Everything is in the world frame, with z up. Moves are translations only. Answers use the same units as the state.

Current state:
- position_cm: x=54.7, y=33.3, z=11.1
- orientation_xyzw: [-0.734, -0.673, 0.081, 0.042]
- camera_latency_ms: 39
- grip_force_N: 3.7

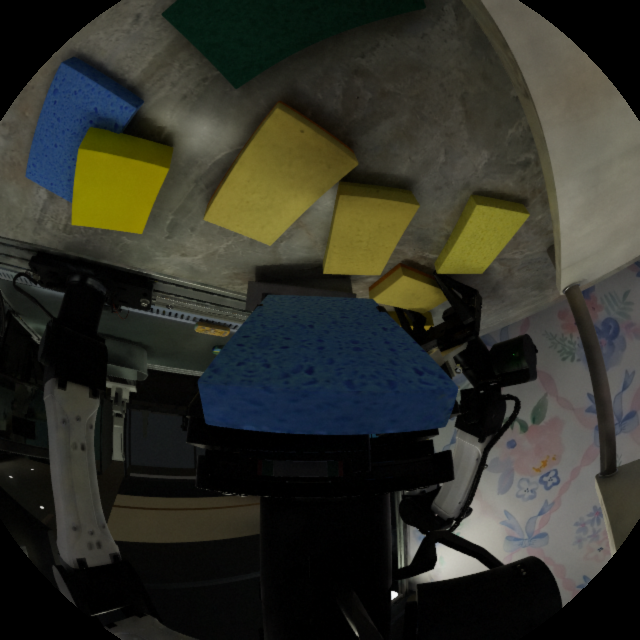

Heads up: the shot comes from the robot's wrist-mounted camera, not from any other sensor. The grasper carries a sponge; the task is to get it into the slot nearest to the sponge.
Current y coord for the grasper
33.3
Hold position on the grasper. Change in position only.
x=0.0, y=0.0, z=0.0
